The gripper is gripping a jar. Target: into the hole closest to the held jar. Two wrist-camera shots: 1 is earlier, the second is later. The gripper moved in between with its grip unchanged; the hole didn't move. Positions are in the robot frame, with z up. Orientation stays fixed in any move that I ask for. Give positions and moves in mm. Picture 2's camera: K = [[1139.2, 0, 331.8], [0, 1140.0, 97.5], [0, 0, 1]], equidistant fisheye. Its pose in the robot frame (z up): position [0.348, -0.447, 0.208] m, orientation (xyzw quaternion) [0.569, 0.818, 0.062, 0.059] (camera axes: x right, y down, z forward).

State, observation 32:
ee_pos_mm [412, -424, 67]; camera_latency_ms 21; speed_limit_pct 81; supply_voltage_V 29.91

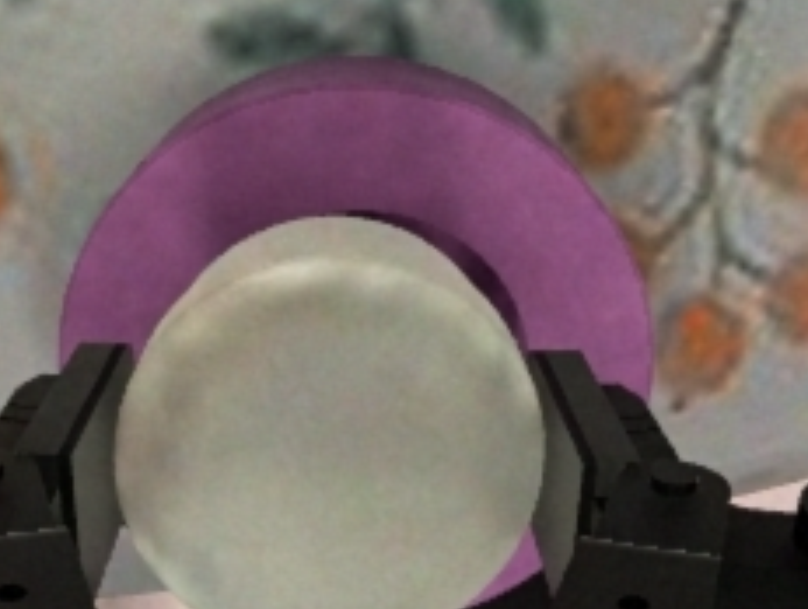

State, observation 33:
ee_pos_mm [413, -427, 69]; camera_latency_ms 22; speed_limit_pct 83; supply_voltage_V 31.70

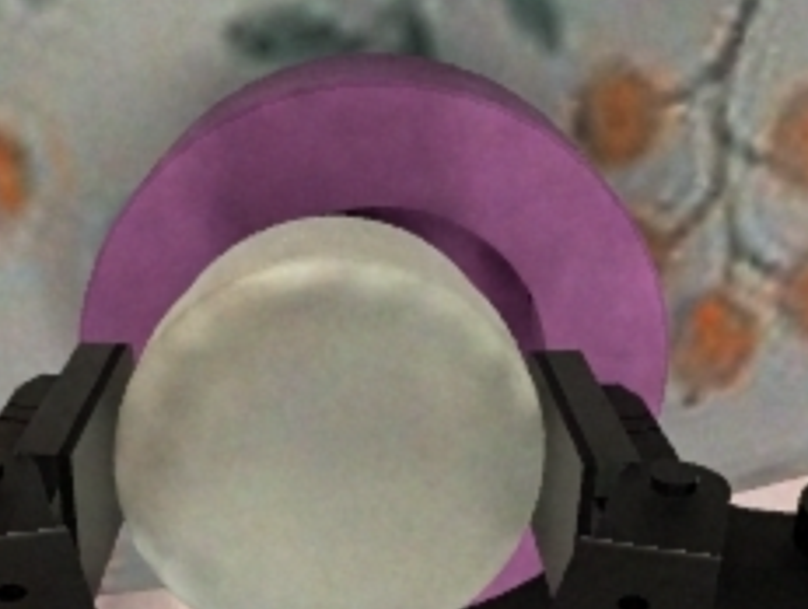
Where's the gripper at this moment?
[413, -427, 69]

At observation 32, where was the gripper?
[412, -424, 67]

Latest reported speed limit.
83%

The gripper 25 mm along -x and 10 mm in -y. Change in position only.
[-25, -10, 0]
